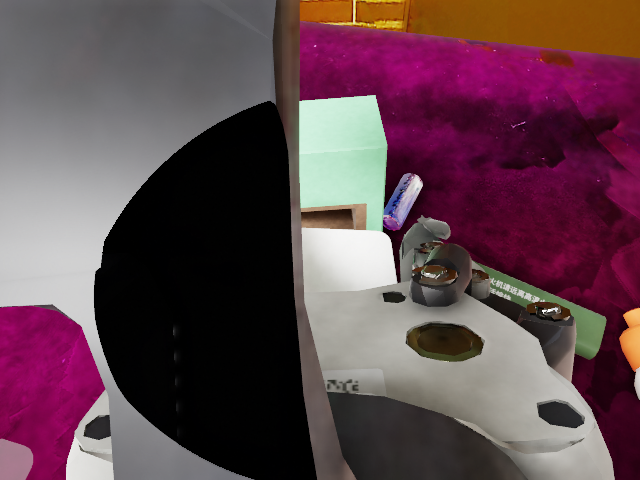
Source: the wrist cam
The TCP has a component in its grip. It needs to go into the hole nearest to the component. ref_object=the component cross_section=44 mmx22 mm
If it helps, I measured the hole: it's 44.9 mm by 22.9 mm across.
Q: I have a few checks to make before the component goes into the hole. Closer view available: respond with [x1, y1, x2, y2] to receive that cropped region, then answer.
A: [170, 130, 400, 360]
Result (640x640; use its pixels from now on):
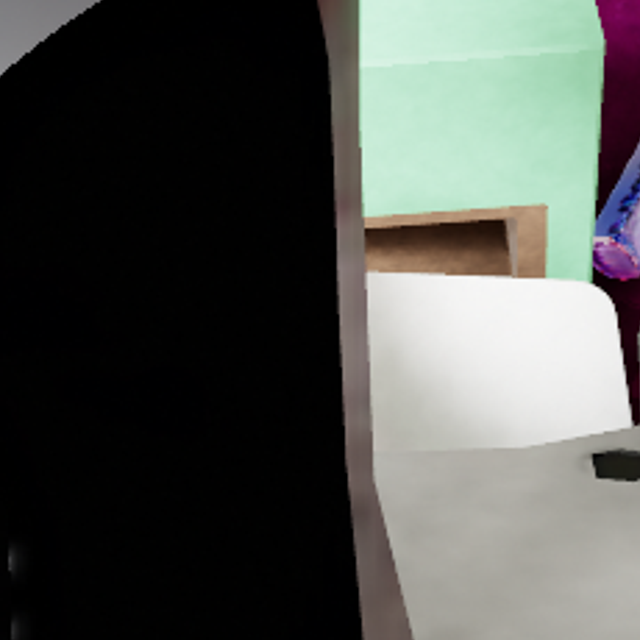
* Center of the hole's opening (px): [387, 275]
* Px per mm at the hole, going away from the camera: 4.1
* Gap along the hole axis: 24 mm
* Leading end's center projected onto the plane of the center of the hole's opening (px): [444, 210]
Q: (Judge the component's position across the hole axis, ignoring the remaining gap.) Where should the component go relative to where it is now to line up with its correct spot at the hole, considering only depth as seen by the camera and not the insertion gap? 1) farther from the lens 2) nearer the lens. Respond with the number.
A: 1
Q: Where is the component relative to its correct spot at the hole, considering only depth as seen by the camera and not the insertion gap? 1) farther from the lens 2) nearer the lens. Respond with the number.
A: 2
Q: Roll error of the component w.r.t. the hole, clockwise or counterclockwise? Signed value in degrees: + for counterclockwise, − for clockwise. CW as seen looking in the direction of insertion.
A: -10
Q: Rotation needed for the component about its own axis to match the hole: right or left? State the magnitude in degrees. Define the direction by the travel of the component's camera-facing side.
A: 10° left
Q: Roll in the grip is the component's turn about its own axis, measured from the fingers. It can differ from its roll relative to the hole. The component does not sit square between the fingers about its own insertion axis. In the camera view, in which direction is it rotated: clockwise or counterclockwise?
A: Clockwise
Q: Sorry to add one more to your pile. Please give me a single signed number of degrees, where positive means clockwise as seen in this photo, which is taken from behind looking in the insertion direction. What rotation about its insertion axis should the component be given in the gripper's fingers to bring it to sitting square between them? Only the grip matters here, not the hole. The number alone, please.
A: -11
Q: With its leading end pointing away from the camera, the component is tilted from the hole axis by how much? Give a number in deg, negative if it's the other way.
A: -8
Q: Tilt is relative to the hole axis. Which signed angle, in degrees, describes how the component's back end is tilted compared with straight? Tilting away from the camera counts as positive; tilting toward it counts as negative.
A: +8°
